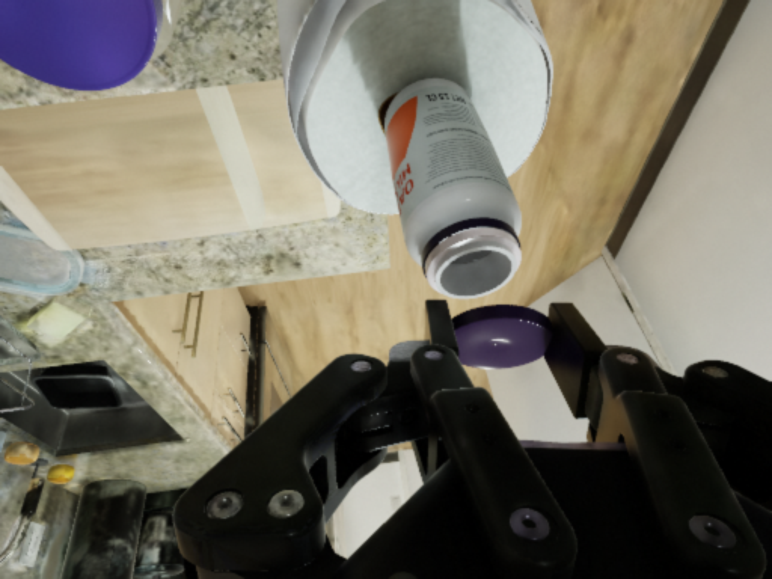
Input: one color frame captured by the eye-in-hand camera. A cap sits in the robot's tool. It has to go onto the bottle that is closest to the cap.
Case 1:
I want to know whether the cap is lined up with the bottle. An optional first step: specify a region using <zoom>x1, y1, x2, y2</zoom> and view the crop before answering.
<zoom>410, 200, 600, 390</zoom>
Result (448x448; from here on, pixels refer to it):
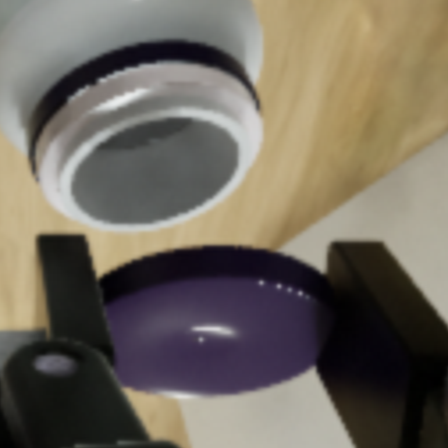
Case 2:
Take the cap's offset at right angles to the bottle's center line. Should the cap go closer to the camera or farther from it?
Farther
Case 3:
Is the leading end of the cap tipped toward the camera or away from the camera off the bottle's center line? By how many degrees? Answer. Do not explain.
0.0°
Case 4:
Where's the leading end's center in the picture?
(202, 313)
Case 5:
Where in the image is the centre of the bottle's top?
(155, 175)
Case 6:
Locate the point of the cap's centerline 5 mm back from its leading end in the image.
(205, 343)
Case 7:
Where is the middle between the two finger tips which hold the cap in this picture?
(203, 292)
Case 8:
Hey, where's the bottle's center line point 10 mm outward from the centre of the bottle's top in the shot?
(170, 224)
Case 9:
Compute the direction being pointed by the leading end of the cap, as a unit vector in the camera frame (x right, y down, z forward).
[0.04, -0.82, 0.56]
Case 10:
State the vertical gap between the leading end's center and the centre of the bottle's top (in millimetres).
28.0 mm
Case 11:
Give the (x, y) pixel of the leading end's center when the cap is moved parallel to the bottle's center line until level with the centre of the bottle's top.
(157, 168)
